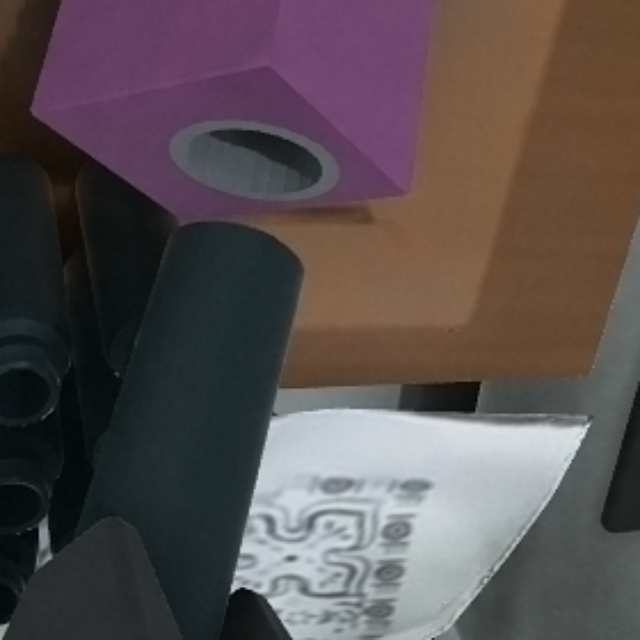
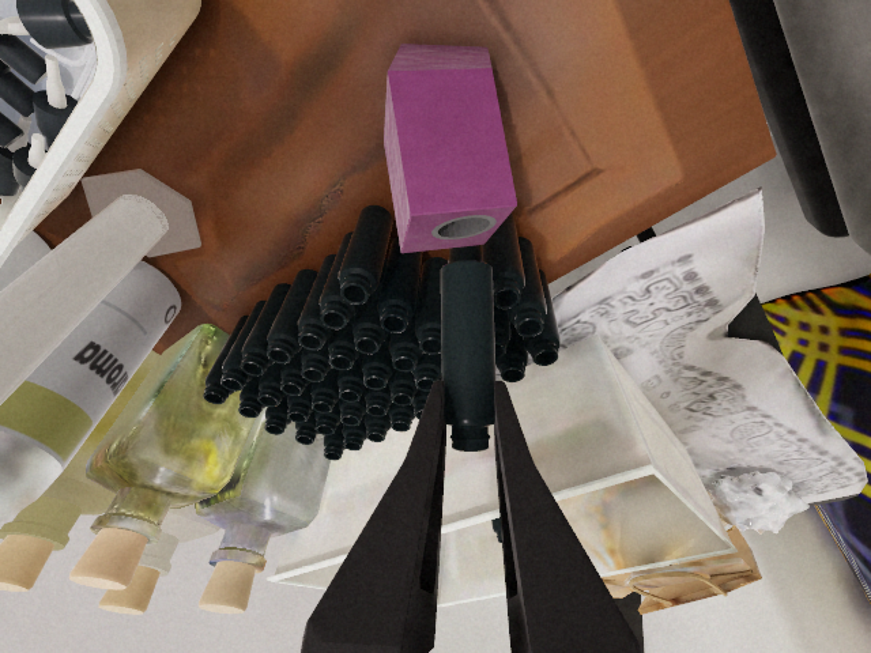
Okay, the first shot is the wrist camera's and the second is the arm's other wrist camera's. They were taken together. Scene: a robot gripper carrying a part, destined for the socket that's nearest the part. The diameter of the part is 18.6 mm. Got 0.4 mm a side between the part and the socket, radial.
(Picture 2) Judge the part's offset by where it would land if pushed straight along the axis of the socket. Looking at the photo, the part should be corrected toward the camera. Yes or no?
No

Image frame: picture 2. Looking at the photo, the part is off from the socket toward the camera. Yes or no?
Yes

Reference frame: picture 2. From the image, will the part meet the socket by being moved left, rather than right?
No

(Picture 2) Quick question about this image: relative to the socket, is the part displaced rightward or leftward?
It's displaced leftward.

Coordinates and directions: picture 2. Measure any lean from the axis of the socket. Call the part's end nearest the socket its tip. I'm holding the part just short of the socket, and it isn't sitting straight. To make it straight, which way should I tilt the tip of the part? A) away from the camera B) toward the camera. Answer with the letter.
B

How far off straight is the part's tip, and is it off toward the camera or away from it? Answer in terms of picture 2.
4°, away from the camera

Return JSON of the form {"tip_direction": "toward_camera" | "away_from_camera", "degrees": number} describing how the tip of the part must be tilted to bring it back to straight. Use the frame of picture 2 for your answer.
{"tip_direction": "toward_camera", "degrees": 4}

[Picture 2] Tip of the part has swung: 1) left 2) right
2

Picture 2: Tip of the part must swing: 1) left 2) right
1
